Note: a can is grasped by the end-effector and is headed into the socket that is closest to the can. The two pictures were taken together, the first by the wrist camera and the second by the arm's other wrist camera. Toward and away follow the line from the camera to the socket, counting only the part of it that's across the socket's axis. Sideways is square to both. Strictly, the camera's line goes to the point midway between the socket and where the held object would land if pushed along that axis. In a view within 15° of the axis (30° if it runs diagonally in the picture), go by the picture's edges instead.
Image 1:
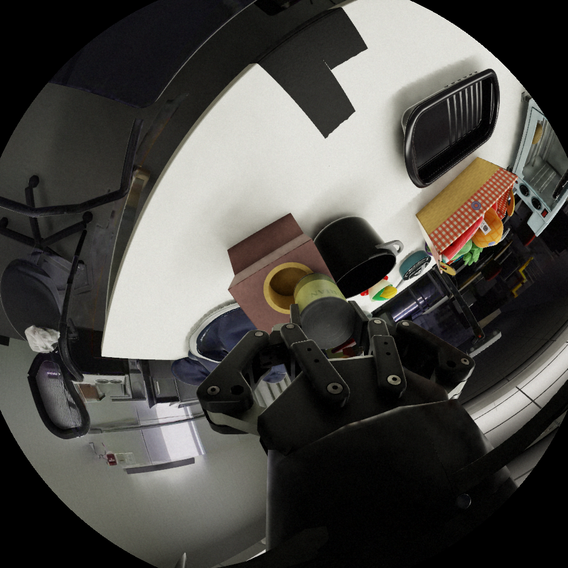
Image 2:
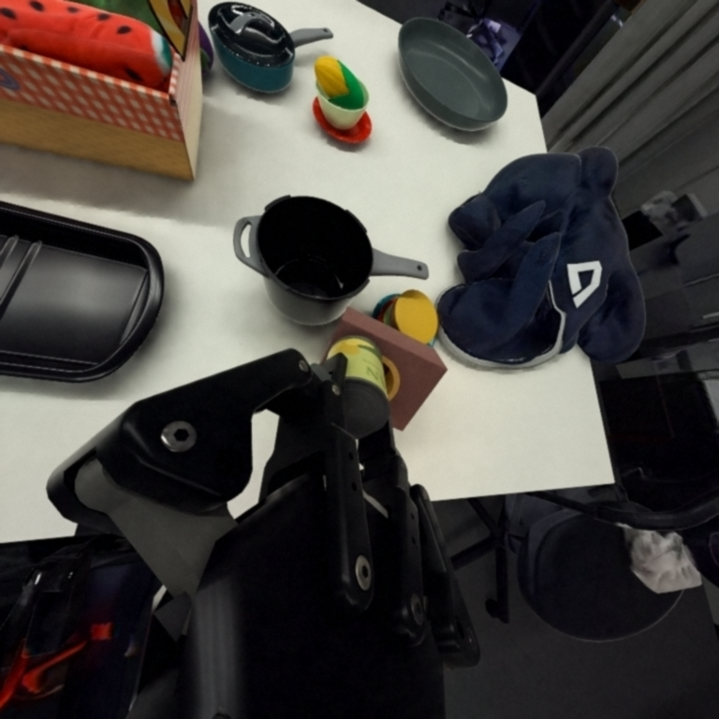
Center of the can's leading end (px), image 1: (315, 293)
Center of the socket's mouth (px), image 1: (291, 289)
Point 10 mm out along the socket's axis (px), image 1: (292, 293)
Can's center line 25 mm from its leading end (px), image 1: (319, 304)
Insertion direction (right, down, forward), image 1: [-0.07, -0.33, 0.94]
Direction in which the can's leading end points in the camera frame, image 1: [-0.01, -0.33, 0.94]
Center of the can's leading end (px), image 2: (354, 360)
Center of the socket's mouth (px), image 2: (367, 381)
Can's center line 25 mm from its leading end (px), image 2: (353, 377)
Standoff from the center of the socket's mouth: 4.9 mm
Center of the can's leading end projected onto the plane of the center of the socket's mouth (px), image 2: (354, 358)
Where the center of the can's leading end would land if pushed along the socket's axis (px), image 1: (314, 291)

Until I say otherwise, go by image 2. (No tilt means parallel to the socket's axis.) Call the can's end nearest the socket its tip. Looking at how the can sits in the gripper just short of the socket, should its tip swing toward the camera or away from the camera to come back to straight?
Its tip should swing 3° away from the camera.

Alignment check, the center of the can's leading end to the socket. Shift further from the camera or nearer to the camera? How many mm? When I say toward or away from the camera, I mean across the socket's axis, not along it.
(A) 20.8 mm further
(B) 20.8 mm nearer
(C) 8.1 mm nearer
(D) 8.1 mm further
A

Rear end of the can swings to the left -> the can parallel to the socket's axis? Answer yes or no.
Yes

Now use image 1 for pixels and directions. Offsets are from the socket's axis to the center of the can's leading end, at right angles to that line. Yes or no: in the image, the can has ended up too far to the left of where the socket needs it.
No

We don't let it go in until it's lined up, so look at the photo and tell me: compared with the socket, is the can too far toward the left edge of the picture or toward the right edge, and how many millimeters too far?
Toward the right edge, 20.6 mm
